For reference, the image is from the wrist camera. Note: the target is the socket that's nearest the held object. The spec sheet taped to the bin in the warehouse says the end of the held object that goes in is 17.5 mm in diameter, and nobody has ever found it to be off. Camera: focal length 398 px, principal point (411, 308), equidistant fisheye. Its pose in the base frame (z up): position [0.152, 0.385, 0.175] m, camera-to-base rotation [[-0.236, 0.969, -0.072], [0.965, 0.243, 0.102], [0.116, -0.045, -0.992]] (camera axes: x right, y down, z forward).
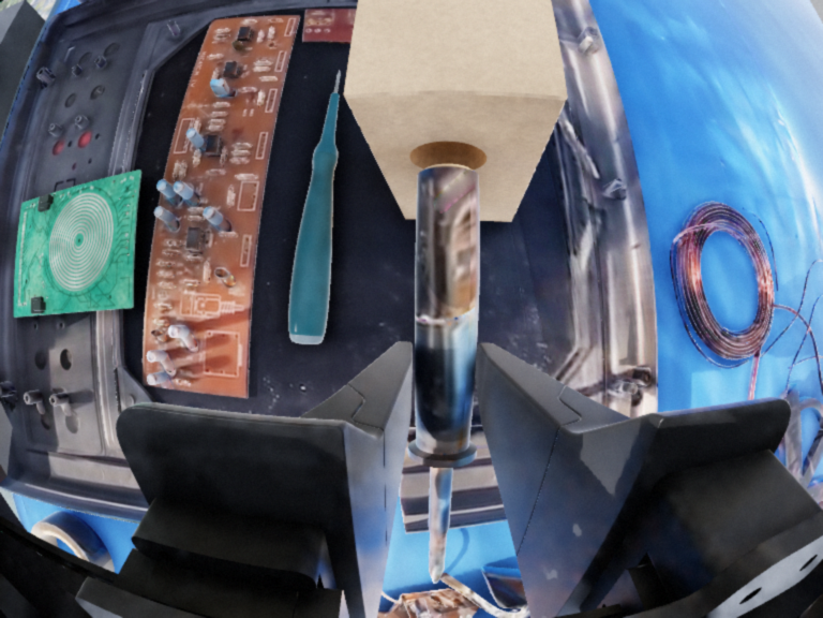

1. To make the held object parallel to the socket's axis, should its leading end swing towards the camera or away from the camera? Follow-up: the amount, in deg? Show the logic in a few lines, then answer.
If it were straight, the held object would be seen about 67° from end-on
It's seen about 73° from end-on
Its back end leans 73 - 67 = 6° away from the camera, so its leading end points towards the camera
So: 6° away
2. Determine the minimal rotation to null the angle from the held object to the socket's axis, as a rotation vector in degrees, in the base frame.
[1, -5, -2]
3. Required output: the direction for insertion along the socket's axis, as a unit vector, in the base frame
[-0.98, -0.20, 0.00]
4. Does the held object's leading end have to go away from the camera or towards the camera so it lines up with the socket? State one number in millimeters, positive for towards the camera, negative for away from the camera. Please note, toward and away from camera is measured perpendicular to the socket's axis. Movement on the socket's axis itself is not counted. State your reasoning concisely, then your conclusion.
Leading end at (448, 170), socket at (448, 158)
Gap along the axis ≈ 3.6 mm
Pushed straight in, it lands at (448, 159)
Its miss has a component of 0.9 px away from the camera
Scale that way ≈ 1.45 px/mm
Offset = 0.9 / 1.45 = 0.6 mm
So: 0.6
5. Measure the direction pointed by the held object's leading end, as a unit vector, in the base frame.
[-0.97, -0.23, 0.09]
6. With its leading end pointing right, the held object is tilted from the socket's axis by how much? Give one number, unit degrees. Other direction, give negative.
-1
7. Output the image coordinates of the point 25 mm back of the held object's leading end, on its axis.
(447, 259)
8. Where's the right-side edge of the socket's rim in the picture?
(486, 160)
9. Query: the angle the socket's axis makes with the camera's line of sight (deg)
65
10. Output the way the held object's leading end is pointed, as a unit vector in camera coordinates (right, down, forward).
[0.02, -1.00, -0.04]
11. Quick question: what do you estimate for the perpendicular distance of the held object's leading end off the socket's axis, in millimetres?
0.6
